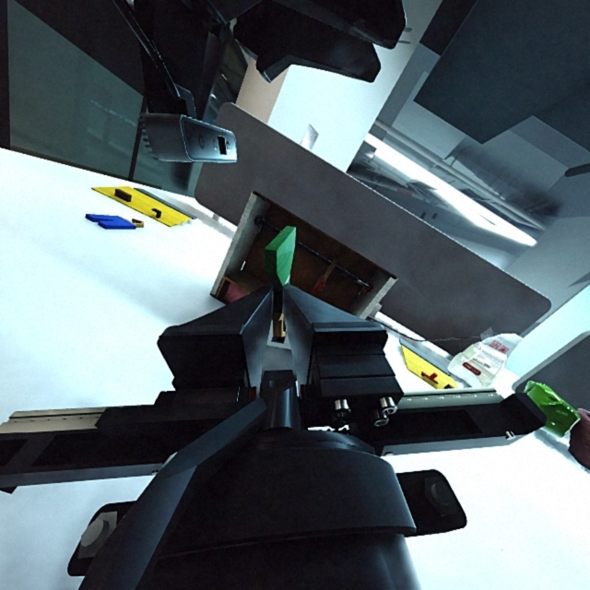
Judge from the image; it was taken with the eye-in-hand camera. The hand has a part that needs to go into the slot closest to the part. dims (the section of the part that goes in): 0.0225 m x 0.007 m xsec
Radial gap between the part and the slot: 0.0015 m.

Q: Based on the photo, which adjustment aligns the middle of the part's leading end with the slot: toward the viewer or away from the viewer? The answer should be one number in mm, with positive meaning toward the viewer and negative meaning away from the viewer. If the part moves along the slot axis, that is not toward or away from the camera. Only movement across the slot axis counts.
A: -11.2
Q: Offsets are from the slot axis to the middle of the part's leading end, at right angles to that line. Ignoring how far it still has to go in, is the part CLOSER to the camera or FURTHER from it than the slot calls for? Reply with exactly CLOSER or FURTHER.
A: CLOSER
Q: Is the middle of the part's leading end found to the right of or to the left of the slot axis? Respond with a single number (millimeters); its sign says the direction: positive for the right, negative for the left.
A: 0.2
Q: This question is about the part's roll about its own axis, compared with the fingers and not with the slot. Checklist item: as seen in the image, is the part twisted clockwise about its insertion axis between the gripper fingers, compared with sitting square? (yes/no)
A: Yes
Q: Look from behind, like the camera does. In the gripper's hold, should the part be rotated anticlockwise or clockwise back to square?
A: It should be rotated anticlockwise by 17 degrees.
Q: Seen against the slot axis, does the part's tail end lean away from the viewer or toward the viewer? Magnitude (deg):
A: 1 degree toward
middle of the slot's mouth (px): (281, 330)
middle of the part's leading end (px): (281, 335)
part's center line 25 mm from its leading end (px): (281, 313)
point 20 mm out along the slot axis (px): (281, 314)
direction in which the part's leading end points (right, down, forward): [-0.05, 0.81, 0.58]
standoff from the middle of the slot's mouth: 5.8 mm
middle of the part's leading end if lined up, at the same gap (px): (281, 326)
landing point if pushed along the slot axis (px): (281, 340)
